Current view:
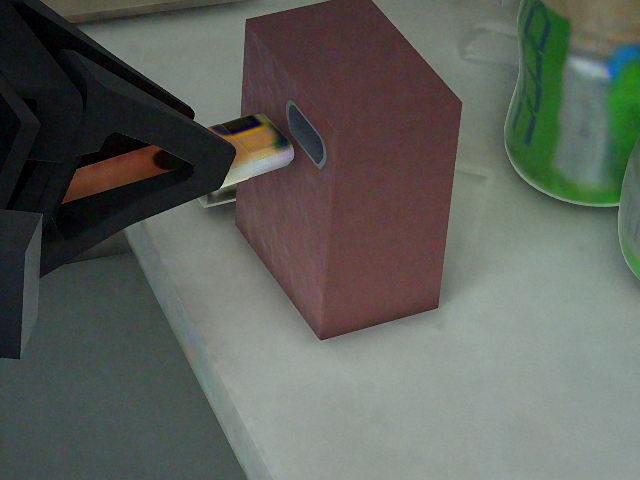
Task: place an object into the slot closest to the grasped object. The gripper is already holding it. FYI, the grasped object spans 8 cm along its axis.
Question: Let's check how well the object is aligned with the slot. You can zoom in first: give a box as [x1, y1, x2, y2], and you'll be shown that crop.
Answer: [220, 80, 360, 220]
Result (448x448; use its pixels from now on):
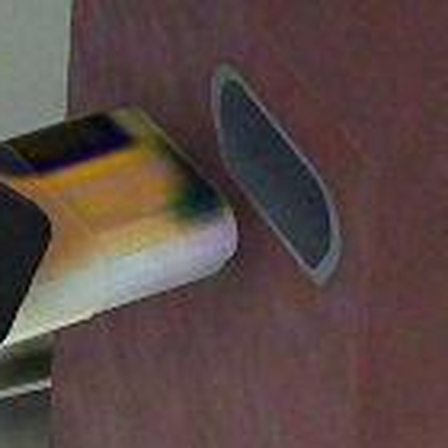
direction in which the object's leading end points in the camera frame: [0.85, -0.30, 0.44]
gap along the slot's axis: 2.9 mm

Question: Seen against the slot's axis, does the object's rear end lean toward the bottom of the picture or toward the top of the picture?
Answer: down
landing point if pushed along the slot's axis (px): (208, 178)
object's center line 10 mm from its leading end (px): (89, 214)

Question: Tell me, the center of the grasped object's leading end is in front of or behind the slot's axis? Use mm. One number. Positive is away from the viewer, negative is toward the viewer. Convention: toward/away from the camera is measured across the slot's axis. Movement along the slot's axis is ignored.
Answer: 15.9

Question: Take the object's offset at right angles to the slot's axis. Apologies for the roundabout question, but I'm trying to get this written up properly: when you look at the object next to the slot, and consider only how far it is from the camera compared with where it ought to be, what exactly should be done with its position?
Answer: Move it closer to the camera
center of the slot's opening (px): (274, 175)

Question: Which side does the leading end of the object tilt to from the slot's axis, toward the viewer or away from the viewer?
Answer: away

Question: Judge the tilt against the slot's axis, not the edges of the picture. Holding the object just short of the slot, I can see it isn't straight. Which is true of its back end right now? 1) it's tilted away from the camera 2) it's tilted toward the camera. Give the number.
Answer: 2
